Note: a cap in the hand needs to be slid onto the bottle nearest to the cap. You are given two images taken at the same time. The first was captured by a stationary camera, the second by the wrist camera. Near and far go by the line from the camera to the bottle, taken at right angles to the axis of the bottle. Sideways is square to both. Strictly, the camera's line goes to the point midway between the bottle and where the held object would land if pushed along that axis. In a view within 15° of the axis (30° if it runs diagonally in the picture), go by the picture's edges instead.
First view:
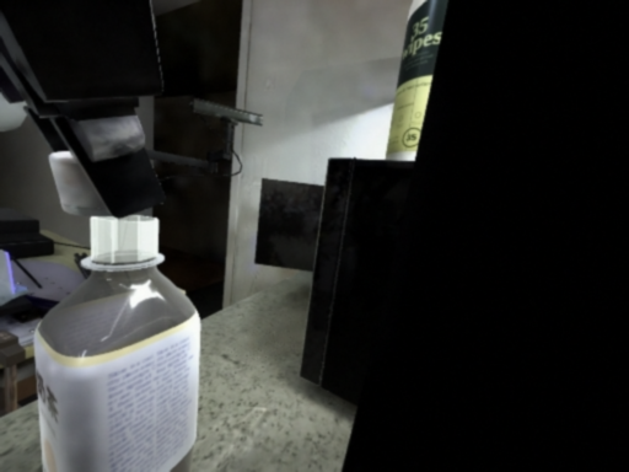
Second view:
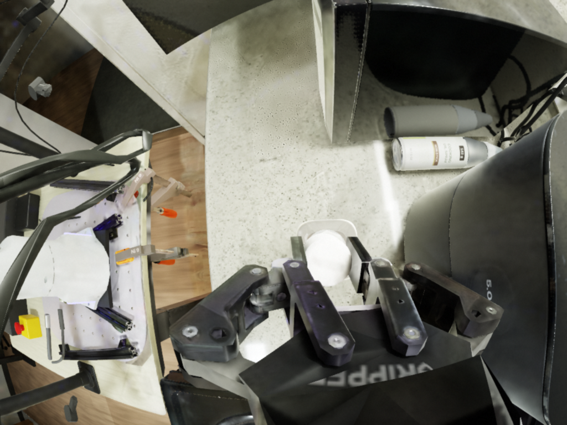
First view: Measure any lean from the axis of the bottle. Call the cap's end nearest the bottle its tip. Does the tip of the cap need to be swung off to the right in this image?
No.
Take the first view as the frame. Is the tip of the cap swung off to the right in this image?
Yes.
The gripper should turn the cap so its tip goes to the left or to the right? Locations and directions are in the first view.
So the tip goes to the left.
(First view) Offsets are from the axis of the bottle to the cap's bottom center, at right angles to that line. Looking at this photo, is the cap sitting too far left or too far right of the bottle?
It's sitting too far left.
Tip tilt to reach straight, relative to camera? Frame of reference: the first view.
11° toward the camera.
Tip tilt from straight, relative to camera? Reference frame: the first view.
11° away from the camera.
